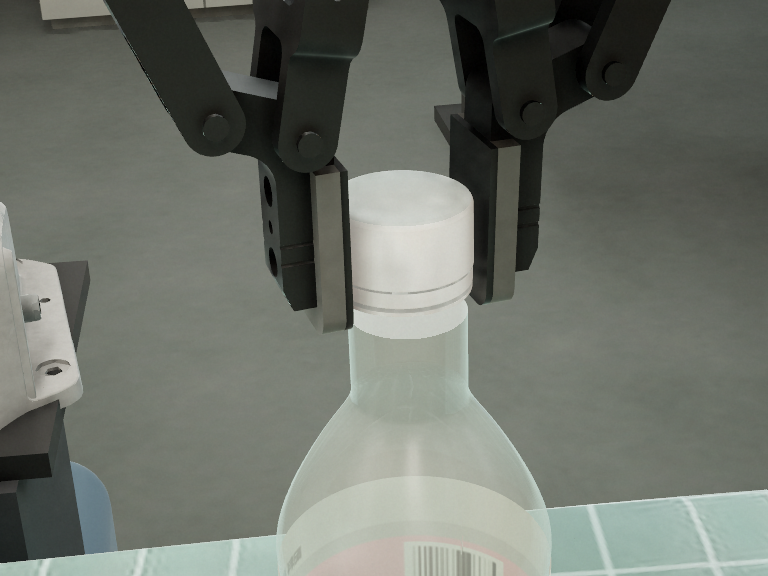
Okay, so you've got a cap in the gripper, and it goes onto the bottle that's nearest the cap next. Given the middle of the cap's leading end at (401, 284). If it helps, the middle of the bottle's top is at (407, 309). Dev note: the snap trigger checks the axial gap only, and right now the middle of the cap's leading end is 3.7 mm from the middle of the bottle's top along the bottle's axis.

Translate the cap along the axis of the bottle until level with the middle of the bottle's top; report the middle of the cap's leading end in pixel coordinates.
(402, 299)

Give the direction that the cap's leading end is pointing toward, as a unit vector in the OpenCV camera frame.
[0.02, 0.89, 0.45]

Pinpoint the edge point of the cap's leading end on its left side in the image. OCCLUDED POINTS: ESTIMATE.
(331, 285)

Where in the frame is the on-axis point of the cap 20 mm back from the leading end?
(400, 199)

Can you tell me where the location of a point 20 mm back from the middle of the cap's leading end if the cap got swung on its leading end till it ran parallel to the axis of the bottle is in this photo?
(399, 200)

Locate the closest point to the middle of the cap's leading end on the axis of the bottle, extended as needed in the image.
(407, 294)

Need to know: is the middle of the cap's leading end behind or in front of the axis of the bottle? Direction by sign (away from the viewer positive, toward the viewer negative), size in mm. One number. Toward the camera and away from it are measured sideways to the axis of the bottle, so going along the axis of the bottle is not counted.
4.8

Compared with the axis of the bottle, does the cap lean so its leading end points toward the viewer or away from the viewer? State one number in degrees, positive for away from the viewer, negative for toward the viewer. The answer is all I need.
-0.4

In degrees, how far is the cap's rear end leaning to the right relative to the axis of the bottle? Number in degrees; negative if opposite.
0.8

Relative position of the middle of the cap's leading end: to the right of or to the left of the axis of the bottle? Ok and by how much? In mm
Left, 1.1 mm
